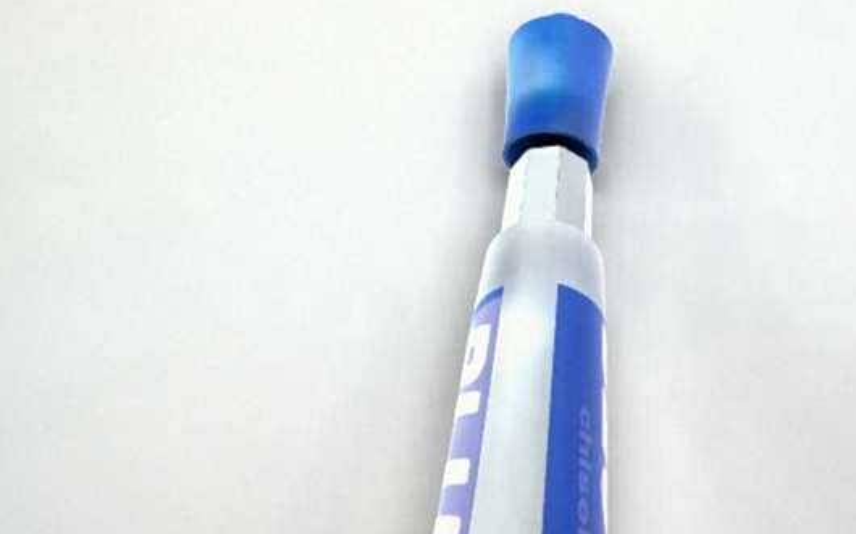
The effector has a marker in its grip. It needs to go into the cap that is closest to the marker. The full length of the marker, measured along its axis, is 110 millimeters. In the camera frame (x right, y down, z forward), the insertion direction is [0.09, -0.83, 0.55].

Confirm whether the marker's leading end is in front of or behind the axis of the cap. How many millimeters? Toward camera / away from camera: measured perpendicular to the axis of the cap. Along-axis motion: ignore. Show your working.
Leading end at [551, 178], cap at [550, 158]
Gap along the axis ≈ 5.7 mm
Pushed straight in, it lands at [554, 149]
Its miss has a component of 9.8 px toward the viewer
Scale that way ≈ 3.52 px/mm
Offset = 9.8 / 3.52 = 2.8 mm
Answer: In front, 2.8 mm
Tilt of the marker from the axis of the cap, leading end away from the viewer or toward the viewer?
Away
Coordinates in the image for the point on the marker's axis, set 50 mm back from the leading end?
[526, 465]
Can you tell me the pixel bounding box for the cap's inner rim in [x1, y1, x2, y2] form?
[507, 132, 593, 182]
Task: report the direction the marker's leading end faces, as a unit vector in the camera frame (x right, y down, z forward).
[0.08, -0.61, 0.79]
